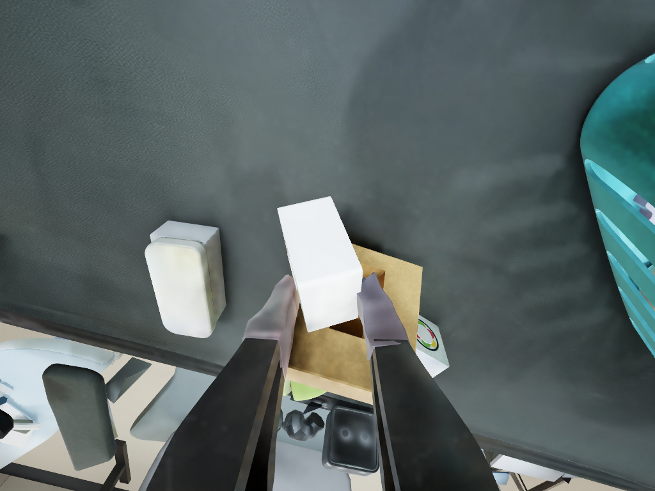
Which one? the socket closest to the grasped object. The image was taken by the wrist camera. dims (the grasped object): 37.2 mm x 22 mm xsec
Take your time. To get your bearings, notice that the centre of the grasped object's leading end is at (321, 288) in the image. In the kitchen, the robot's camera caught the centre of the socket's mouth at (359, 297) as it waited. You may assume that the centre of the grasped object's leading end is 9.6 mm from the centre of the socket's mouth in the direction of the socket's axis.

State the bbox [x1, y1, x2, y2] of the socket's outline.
[328, 257, 386, 342]
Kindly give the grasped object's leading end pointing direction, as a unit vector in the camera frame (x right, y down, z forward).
[0.03, 0.61, 0.79]
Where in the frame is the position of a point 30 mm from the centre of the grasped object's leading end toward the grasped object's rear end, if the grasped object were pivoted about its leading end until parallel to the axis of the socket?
(337, 259)
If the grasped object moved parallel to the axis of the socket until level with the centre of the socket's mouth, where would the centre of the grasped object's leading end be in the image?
(317, 295)
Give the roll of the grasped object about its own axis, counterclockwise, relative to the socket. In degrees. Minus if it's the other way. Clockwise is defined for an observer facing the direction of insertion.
+29
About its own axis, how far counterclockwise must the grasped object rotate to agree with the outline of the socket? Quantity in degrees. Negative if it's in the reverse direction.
-29
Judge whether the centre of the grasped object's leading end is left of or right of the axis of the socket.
Left
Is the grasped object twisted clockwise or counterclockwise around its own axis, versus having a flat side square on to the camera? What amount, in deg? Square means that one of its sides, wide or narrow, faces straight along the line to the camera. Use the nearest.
Counterclockwise, 11 deg
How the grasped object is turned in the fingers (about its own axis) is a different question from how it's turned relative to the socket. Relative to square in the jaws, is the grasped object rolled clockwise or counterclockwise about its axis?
Counterclockwise
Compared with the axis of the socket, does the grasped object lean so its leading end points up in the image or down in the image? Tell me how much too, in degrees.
Down, 9 deg
